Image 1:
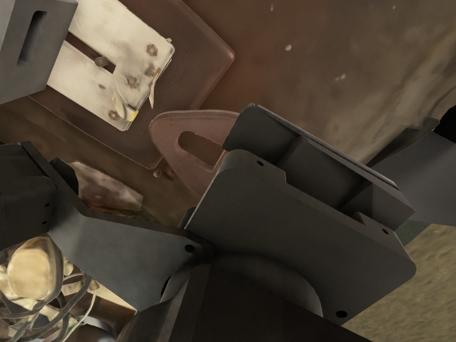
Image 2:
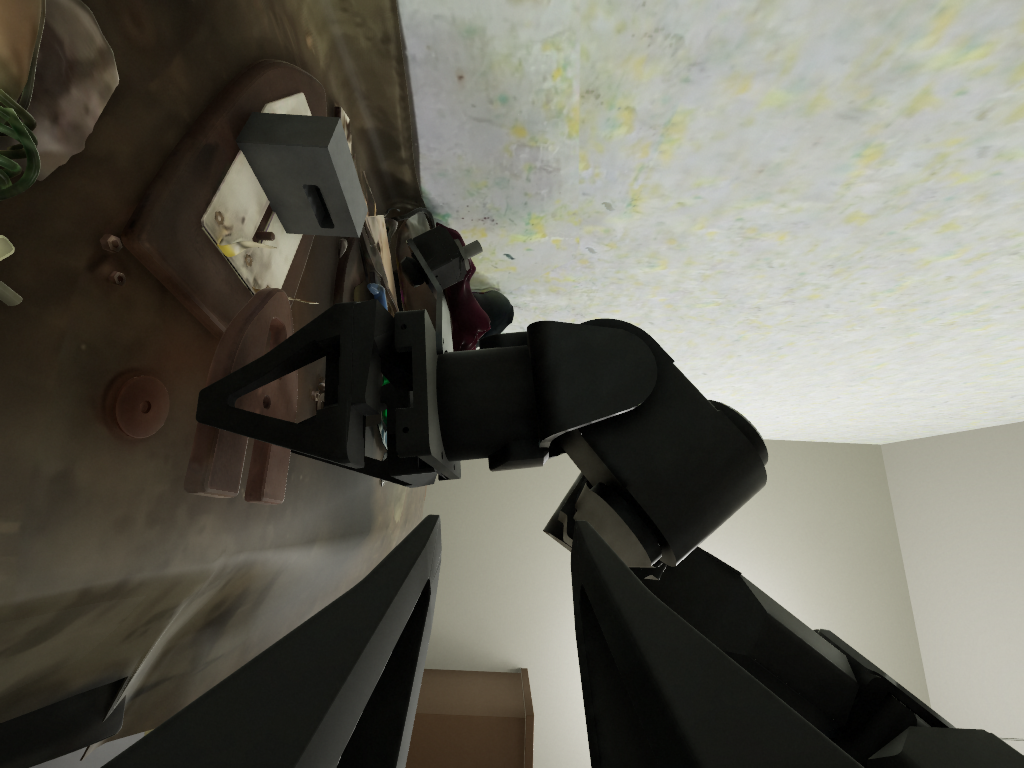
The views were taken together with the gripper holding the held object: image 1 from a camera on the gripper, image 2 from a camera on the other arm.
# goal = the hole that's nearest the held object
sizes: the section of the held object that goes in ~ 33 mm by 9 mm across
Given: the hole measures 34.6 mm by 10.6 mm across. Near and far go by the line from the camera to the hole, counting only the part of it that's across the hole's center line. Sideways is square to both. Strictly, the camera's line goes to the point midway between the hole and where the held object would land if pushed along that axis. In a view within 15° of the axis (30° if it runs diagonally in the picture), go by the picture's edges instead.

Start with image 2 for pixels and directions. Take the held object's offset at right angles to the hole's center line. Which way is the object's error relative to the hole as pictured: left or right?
Left
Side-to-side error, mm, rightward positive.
-4 mm
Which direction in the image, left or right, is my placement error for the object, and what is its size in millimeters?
Left, 4 mm
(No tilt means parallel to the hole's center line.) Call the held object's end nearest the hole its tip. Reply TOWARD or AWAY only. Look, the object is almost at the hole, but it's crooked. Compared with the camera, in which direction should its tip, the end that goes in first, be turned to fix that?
AWAY
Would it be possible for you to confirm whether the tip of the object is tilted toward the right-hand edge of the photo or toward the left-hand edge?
It is tilted toward the left-hand edge.
